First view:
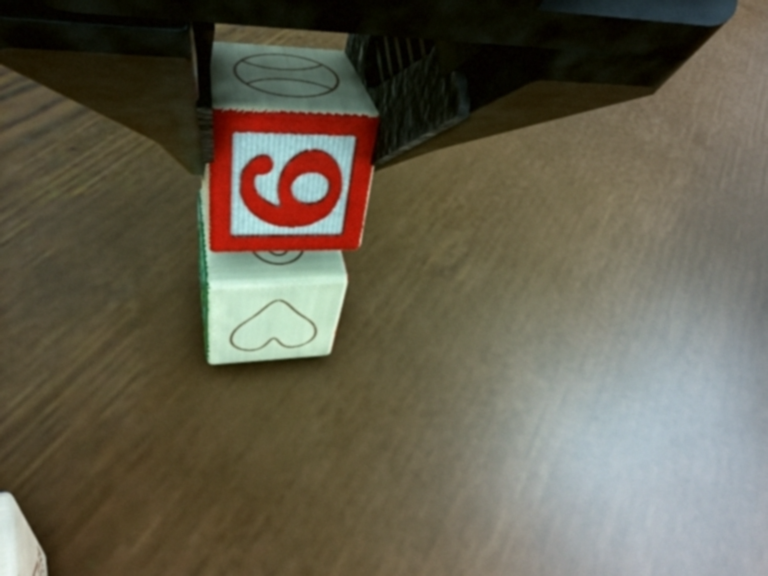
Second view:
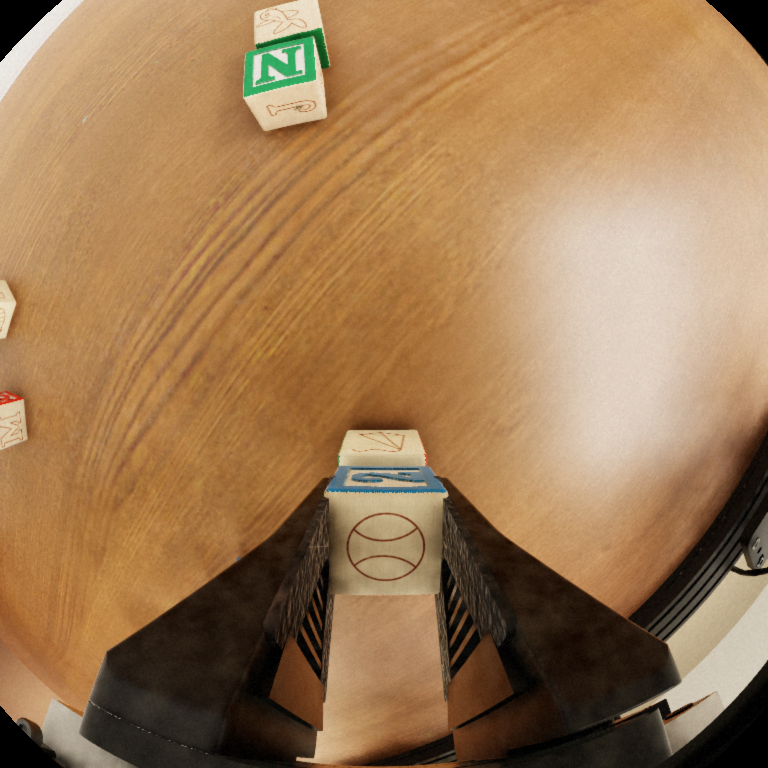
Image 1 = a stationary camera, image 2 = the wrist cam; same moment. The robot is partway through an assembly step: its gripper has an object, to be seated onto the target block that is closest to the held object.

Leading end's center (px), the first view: (277, 211)
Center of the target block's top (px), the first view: (271, 230)
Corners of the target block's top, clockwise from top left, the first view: (197, 184), (326, 184), (350, 278), (206, 285)
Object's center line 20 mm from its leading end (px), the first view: (283, 125)
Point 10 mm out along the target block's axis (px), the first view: (275, 197)
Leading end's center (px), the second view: (383, 509)
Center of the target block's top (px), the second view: (382, 494)
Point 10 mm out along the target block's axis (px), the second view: (382, 508)
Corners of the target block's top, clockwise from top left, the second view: (337, 454), (427, 453), (424, 529), (341, 530)
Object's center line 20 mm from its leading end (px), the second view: (385, 532)
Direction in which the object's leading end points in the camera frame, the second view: [-0.02, 0.03, 1.00]
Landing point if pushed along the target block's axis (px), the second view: (383, 499)
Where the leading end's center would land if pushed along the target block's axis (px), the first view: (274, 235)
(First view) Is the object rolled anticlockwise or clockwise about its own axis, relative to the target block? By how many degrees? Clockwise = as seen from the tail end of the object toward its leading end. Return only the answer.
1° clockwise
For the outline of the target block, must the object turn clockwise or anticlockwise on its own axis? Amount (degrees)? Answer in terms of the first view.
1° anticlockwise
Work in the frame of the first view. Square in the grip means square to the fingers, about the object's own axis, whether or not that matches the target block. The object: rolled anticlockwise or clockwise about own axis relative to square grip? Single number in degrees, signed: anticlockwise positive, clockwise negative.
0
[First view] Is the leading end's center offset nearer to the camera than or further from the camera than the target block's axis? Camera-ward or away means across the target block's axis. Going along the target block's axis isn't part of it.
Nearer
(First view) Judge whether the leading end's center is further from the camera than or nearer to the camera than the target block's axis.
Nearer
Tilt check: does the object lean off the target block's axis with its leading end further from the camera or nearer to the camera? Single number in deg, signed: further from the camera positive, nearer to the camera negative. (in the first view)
-10
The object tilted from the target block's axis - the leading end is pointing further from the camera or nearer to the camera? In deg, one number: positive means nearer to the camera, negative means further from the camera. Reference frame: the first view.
10
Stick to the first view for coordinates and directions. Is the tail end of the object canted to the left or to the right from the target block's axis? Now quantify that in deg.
1° left
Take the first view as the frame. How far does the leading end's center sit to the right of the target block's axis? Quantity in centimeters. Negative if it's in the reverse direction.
0.07
